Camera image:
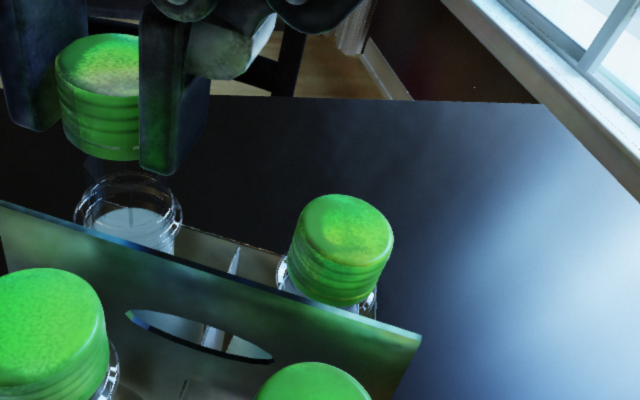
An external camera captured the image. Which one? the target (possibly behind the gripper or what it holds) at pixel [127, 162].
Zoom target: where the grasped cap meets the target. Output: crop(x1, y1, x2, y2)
crop(50, 40, 260, 250)
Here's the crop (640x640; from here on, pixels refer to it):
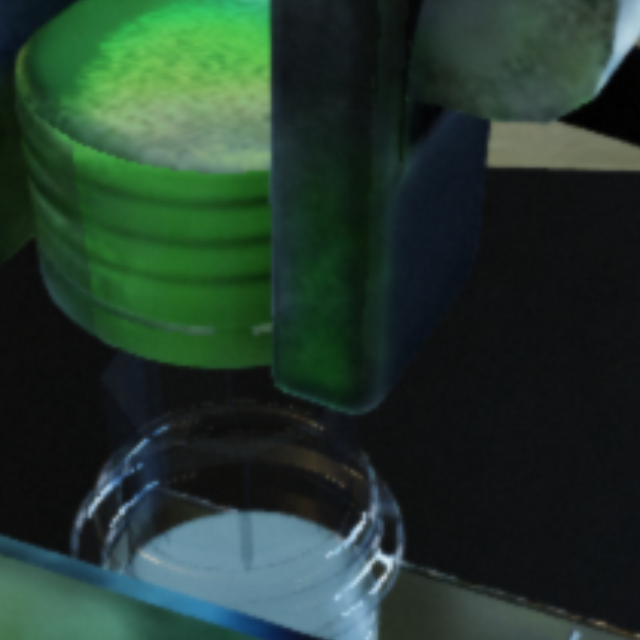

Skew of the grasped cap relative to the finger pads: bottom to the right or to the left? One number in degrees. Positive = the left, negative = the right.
-2

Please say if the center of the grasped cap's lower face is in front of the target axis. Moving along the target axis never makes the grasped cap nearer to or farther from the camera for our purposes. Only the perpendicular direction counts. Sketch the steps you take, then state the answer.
Bottom at (225, 262), target at (234, 372)
Gap along the axis ≈ 13.3 mm
Pushed straight on, it lands at (232, 388)
Its miss has a component of 15.6 px toward the viewer
Scale that way ≈ 7.86 px/mm
Offset = 15.6 / 7.86 = 2.0 mm
Answer: yes

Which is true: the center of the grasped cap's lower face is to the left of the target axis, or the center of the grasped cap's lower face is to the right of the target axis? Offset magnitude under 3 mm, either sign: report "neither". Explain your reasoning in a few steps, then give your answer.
Bottom at (225, 262), target at (234, 372)
Gap along the axis ≈ 13.3 mm
Pushed straight on, it lands at (232, 388)
Its miss has a component of 3.4 px to the left
Scale that way ≈ 12.64 px/mm
Offset = 3.4 / 12.64 = 0.3 mm
Answer: neither

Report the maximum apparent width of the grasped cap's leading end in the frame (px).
354 px

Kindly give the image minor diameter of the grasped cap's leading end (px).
204 px

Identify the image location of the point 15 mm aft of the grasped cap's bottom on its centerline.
(214, 94)

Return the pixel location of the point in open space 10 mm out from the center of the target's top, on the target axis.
(229, 279)

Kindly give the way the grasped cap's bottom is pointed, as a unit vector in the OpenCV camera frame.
[-0.21, 0.70, 0.68]

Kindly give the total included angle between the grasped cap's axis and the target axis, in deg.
1 degree
